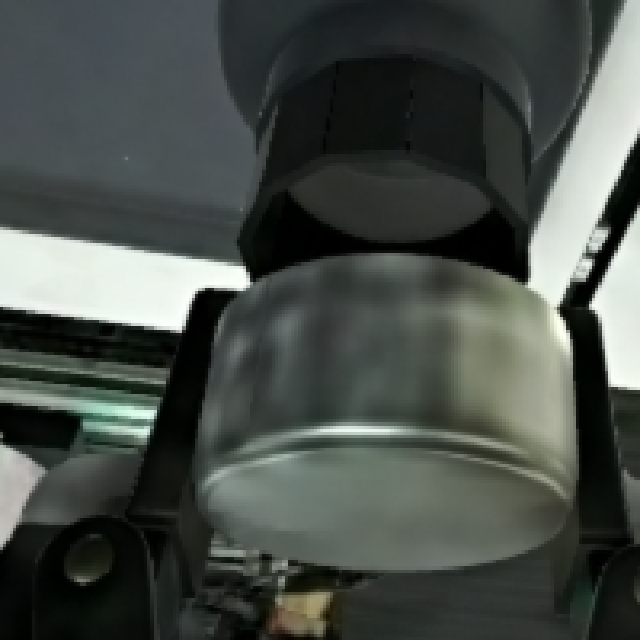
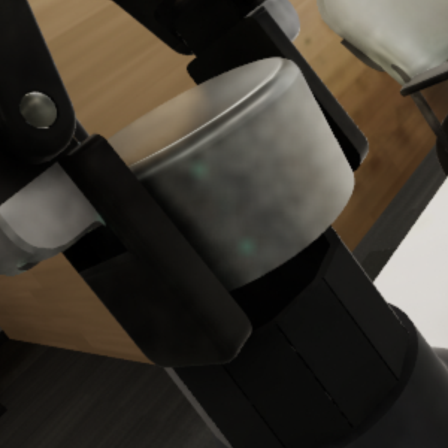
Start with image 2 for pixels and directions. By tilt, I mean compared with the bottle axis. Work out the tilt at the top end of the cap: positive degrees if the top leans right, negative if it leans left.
+6°
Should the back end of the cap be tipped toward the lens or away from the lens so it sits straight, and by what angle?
Away from the lens, 6°
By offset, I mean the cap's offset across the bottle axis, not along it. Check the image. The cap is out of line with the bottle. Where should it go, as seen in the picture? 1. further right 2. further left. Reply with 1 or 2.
2
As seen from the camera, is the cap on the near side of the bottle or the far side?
near
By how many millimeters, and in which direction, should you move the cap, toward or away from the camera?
2.6 mm away from the camera
